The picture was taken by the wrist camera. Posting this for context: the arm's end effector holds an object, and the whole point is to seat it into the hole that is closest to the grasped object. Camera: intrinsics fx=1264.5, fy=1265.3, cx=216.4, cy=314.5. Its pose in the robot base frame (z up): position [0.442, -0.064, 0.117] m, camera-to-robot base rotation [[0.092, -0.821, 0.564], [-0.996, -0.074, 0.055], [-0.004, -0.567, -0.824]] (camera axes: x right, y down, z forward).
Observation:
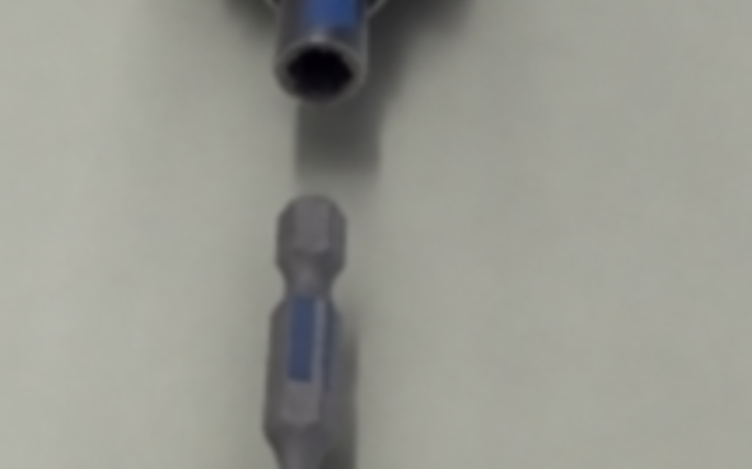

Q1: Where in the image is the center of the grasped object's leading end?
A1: (313, 209)
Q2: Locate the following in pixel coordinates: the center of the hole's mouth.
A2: (319, 73)
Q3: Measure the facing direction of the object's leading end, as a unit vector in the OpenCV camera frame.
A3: [0.09, -0.87, 0.48]
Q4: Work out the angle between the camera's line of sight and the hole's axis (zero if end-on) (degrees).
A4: 44.4
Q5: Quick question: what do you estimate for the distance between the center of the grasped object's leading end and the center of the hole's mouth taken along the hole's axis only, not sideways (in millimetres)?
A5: 19.1
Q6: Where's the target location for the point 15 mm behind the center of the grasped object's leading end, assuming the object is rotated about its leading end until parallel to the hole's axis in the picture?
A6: (305, 328)
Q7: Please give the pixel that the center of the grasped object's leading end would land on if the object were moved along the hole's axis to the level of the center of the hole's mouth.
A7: (321, 78)
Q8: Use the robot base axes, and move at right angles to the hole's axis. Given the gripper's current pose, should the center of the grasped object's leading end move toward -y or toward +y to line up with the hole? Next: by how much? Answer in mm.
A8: 0.3 mm +y
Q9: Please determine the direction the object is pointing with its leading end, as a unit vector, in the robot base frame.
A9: [0.99, 0.01, 0.10]
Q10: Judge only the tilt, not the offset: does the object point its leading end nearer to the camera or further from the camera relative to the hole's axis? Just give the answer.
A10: nearer
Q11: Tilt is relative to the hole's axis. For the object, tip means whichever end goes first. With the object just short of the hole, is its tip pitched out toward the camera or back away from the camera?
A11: Out toward the camera
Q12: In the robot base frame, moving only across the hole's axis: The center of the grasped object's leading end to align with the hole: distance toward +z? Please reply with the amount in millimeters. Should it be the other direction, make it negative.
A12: 0.6
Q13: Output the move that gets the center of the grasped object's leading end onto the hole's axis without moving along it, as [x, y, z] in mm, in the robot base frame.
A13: [0.0, 0.3, 0.6]
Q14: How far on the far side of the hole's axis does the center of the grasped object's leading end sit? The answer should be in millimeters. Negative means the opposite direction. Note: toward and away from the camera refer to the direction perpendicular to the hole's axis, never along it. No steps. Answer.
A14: 0.6
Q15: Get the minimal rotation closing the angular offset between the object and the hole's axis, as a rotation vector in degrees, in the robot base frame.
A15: [0, 6, 0]
